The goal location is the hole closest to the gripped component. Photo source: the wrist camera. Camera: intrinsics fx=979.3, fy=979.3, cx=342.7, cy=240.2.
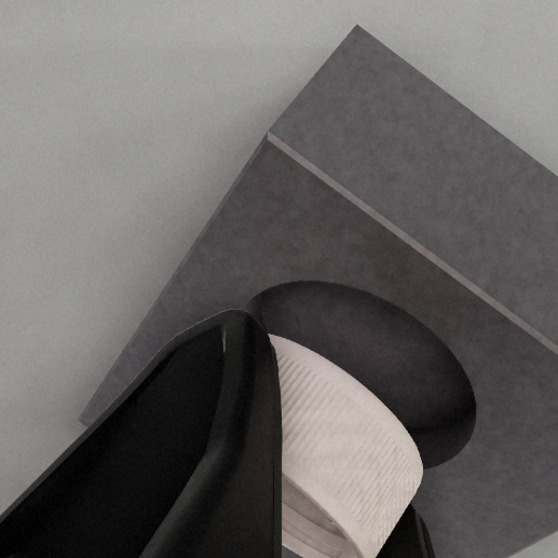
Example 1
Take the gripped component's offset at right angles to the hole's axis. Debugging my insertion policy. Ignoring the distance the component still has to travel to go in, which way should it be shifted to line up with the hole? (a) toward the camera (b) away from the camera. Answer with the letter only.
b

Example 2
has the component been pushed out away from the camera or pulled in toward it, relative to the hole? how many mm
pulled in toward the camera, 1.2 mm

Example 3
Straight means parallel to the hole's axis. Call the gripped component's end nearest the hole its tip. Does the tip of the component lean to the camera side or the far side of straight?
It leans to the camera side, by 17°.

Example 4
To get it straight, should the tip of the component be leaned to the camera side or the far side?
Lean it 17° to the far side.

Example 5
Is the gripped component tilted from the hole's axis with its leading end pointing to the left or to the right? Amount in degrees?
right, 8 degrees

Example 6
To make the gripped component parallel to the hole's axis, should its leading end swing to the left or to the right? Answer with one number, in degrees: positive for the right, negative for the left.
-8

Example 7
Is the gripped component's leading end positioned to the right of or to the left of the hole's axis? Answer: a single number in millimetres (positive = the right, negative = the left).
-1.0

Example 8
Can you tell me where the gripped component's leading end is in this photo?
[327, 406]

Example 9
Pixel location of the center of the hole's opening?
[350, 382]

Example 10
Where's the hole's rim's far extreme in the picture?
[314, 447]

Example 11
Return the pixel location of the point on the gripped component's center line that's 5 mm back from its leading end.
[304, 438]

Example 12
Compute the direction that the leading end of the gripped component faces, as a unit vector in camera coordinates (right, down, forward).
[0.56, -0.69, 0.46]

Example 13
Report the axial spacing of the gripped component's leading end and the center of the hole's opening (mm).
6.0 mm

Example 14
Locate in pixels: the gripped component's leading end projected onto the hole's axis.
[332, 415]

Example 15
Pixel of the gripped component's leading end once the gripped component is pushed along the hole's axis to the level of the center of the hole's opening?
[345, 373]

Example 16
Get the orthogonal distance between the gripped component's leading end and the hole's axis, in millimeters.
1.6 mm
